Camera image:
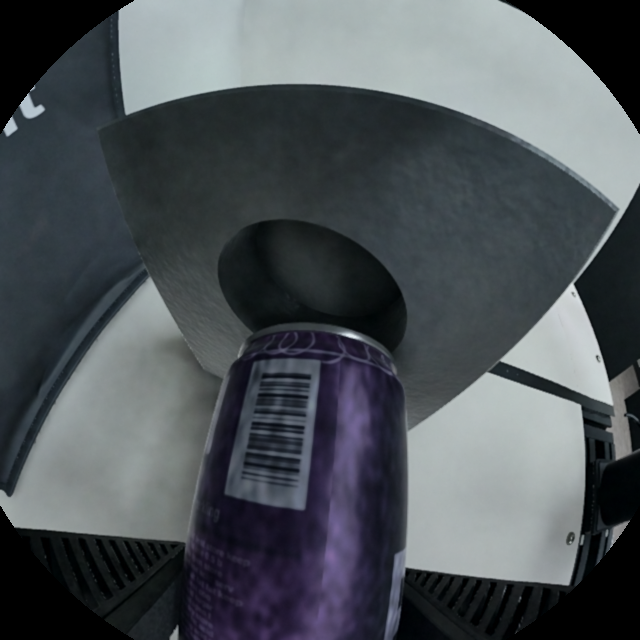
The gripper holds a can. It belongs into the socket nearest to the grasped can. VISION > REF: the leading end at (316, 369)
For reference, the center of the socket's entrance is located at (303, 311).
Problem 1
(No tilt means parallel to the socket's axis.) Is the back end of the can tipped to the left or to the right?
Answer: right
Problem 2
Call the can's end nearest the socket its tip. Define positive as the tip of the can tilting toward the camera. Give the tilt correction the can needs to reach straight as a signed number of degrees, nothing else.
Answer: 4.1
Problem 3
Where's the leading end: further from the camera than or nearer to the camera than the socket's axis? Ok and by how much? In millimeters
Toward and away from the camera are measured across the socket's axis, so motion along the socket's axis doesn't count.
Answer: Further, 17 mm
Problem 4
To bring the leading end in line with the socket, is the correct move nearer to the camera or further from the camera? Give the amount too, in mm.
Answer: Nearer, 17 mm
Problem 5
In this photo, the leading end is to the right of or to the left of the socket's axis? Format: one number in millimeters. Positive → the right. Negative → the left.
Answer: 11
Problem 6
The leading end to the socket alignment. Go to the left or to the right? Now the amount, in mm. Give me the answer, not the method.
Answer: Left, 11 mm
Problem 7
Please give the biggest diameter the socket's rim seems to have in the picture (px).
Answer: 201 px
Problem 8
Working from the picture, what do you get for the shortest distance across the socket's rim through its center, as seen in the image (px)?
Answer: 131 px
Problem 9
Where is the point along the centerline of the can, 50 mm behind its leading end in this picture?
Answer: (299, 524)
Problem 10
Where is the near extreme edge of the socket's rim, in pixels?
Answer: (330, 229)
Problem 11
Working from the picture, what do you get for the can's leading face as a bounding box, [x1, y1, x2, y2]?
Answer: [240, 318, 395, 399]
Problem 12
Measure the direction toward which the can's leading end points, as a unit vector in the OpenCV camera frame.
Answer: [0.09, -0.76, 0.64]
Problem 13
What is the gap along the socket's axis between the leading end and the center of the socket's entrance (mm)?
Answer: 7 mm
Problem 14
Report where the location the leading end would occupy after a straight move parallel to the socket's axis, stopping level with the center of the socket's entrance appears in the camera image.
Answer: (323, 352)
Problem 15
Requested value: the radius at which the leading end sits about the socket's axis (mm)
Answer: 21 mm
